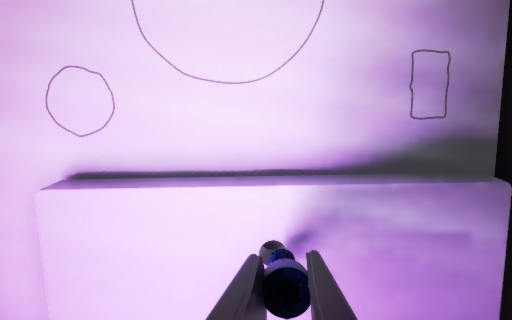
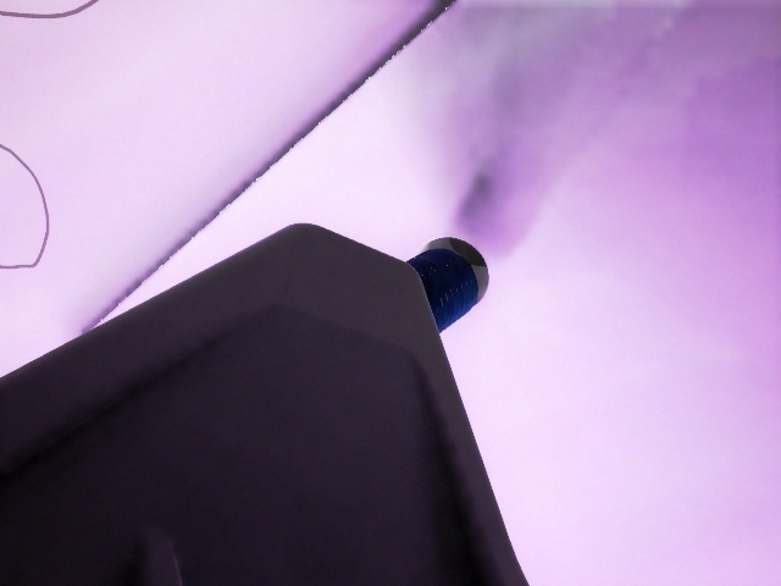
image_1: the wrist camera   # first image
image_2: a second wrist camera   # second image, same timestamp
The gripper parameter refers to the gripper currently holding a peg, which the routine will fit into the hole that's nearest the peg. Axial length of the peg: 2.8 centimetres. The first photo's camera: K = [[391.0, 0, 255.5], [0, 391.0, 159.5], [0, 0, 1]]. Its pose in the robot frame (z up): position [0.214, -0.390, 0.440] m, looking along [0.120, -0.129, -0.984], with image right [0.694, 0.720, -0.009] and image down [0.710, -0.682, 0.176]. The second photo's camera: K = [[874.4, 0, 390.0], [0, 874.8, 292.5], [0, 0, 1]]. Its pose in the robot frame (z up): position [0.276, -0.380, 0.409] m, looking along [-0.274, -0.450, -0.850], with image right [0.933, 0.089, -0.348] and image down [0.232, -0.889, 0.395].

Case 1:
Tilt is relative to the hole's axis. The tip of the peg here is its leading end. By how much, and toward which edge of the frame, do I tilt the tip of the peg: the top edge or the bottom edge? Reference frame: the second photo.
7° toward the top edge
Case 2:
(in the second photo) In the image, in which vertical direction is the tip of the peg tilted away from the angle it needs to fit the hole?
Down
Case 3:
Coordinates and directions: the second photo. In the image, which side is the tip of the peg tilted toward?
Right
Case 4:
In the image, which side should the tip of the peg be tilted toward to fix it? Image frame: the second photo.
Left
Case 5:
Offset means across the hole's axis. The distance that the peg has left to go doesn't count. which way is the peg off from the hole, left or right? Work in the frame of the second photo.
right
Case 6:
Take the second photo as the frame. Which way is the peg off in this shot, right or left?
It's off to the right.
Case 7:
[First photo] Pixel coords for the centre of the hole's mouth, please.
(273, 253)
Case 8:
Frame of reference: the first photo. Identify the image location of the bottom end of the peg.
(282, 261)
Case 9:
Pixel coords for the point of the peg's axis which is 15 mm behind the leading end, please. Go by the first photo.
(284, 276)
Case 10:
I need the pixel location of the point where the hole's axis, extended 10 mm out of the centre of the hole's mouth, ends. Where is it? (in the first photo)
(274, 267)
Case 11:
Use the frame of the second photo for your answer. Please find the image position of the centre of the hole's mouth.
(450, 274)
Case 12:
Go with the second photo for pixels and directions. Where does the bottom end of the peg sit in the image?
(443, 283)
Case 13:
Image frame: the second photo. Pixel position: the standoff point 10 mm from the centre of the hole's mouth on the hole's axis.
(422, 310)
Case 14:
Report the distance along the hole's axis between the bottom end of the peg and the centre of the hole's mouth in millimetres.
7.1 mm
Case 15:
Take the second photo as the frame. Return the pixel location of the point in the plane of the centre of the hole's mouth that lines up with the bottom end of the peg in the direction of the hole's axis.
(462, 259)
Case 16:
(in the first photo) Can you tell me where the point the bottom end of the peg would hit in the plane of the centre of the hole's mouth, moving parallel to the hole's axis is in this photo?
(280, 251)
